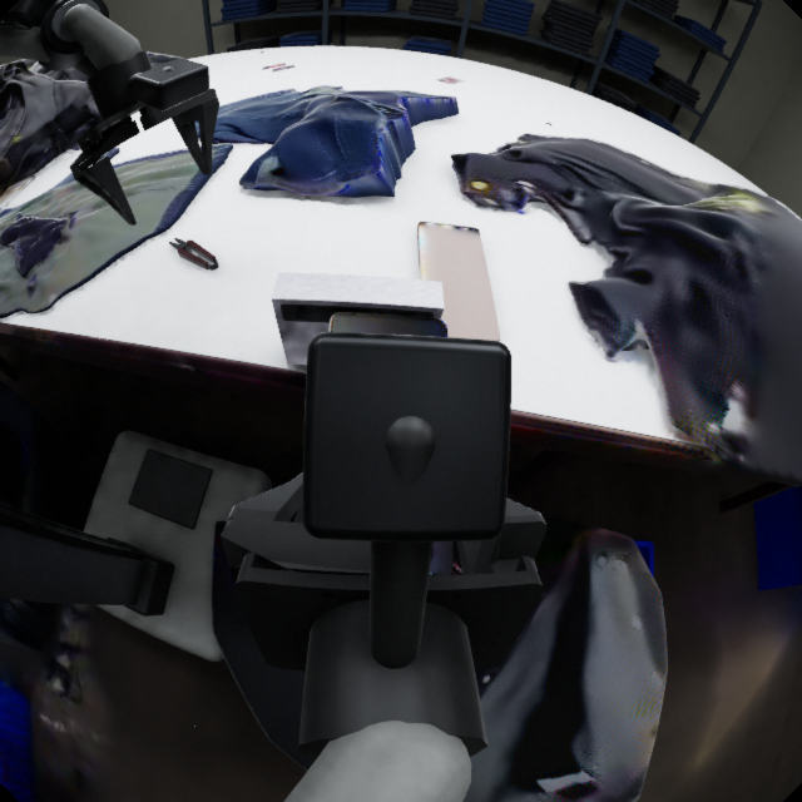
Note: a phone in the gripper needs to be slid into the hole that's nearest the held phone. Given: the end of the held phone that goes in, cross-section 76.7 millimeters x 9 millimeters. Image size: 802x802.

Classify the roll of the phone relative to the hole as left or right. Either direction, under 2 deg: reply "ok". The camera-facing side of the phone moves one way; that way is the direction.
ok
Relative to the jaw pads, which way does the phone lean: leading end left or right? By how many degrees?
Unclear from this view: somewhere between 18 deg left and 11 deg right. I'd look again from closer, or from another side.
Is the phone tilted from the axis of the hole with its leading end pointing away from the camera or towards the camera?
Towards
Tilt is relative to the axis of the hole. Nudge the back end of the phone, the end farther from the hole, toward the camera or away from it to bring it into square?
Toward the camera
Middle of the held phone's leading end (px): [389, 317]
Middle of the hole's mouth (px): [356, 315]
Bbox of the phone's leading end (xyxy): [334, 310, 444, 324]
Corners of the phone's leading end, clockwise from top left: [334, 310], [444, 317], [441, 324], [334, 317]
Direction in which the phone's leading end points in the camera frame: [0.02, -0.94, 0.34]
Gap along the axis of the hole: 0.8 mm
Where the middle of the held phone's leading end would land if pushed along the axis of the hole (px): [389, 316]
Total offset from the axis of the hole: 21.7 mm
